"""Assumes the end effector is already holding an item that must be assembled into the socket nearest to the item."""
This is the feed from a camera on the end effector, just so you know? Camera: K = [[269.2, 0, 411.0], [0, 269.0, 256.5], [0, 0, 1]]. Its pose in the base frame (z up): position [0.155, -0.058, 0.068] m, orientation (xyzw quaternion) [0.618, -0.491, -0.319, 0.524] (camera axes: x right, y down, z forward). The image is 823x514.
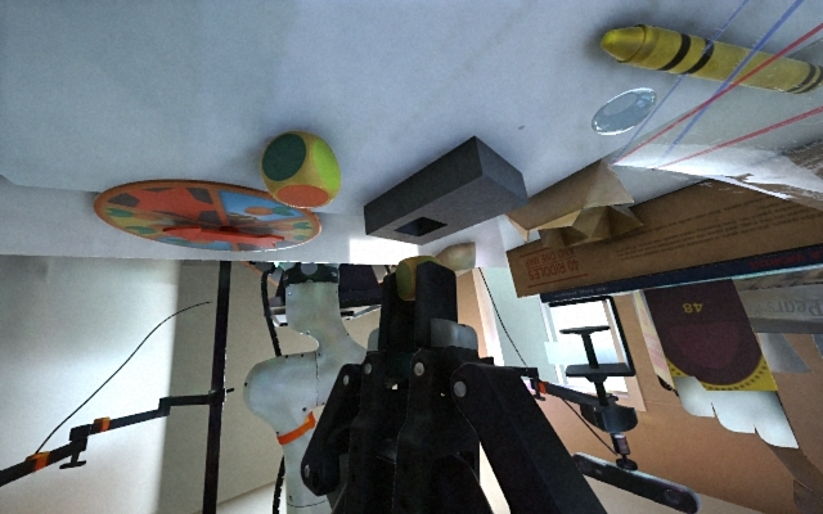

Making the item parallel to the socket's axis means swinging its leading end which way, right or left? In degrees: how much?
0 degrees

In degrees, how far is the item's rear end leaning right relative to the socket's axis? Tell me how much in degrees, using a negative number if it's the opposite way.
0

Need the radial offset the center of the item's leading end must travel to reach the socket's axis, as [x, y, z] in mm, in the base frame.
[1.9, -3.5, 0.0]

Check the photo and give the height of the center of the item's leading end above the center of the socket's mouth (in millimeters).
17.1 mm

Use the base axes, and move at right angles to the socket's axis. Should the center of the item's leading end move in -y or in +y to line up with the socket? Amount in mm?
-y, 3.5 mm

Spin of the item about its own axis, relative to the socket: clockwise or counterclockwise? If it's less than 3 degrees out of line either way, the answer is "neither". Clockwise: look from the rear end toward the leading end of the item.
counterclockwise

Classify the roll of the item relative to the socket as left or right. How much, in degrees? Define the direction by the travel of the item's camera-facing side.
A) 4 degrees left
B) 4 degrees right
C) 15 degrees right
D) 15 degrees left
D

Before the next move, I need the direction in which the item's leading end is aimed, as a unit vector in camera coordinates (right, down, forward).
[-0.12, -0.96, 0.26]

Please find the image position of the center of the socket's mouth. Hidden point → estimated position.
[420, 227]

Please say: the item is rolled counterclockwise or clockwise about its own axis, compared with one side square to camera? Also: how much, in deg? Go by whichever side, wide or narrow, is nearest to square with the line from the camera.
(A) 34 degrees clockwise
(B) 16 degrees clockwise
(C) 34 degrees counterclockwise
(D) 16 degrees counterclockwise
A

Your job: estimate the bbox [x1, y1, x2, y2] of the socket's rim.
[392, 216, 448, 236]

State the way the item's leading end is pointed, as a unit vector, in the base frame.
[-0.01, 0.00, -1.00]

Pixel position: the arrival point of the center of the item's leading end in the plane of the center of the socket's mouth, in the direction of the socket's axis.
[412, 229]

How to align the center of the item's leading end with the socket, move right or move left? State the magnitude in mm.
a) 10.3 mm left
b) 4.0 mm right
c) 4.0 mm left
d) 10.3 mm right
b

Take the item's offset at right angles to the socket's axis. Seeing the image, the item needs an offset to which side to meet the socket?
The right

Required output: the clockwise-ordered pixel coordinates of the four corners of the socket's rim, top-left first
[392, 230], [421, 216], [448, 224], [419, 236]
